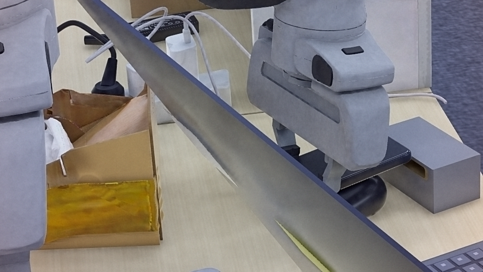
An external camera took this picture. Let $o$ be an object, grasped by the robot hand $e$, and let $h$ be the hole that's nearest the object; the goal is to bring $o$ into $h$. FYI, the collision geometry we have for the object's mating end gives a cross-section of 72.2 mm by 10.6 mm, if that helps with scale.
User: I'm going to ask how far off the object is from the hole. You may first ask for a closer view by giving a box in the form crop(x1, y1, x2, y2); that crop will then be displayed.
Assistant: crop(290, 70, 460, 240)
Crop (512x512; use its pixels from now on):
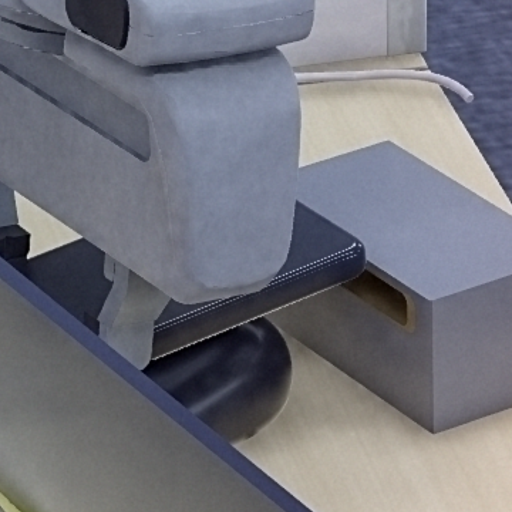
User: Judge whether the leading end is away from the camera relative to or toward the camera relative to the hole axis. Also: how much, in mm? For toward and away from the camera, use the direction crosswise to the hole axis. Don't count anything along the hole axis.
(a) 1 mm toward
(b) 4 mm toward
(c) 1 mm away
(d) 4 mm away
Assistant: d
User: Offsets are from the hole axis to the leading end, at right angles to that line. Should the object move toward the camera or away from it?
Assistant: toward
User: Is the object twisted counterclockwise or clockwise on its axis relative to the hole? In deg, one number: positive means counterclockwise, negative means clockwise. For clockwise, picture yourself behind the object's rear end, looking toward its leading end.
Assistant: 0
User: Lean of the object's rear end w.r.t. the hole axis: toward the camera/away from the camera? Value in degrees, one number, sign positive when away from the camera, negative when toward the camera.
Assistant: +1
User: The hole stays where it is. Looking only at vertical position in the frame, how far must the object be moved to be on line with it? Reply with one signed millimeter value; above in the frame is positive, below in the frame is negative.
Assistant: -20 mm
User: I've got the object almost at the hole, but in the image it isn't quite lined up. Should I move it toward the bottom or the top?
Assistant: bottom
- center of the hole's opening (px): [344, 271]
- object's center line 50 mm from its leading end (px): [191, 267]
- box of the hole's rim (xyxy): [283, 214, 407, 329]
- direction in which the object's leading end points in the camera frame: [0.86, -0.33, 0.40]
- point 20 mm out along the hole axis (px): [294, 287]
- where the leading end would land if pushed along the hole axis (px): [321, 216]
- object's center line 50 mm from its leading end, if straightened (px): [188, 258]
